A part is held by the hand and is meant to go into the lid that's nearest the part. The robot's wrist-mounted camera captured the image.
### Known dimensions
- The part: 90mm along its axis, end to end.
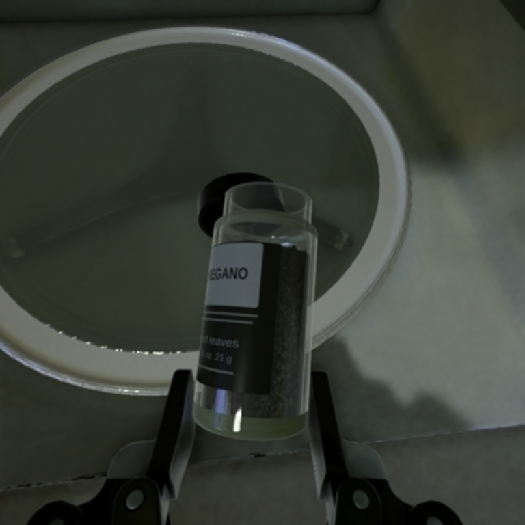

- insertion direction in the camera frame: [-0.13, -0.87, 0.47]
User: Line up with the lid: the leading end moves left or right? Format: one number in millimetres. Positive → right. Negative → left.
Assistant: -13.5
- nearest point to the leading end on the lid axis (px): [244, 234]
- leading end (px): [268, 200]
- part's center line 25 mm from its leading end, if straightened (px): [277, 249]
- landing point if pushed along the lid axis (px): [265, 184]
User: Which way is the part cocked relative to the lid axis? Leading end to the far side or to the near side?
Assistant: near side
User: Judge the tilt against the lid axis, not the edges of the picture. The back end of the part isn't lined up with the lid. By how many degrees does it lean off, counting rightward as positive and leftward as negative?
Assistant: -13°
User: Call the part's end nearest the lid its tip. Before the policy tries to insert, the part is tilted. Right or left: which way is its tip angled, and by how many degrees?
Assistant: Right, 13 degrees
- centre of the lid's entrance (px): [242, 219]
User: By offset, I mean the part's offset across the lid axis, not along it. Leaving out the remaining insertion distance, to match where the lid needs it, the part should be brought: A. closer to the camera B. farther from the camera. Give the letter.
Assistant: B
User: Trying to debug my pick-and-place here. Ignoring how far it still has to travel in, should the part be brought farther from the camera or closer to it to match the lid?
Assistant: Farther
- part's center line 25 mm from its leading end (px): [263, 256]
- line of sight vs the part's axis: 68°
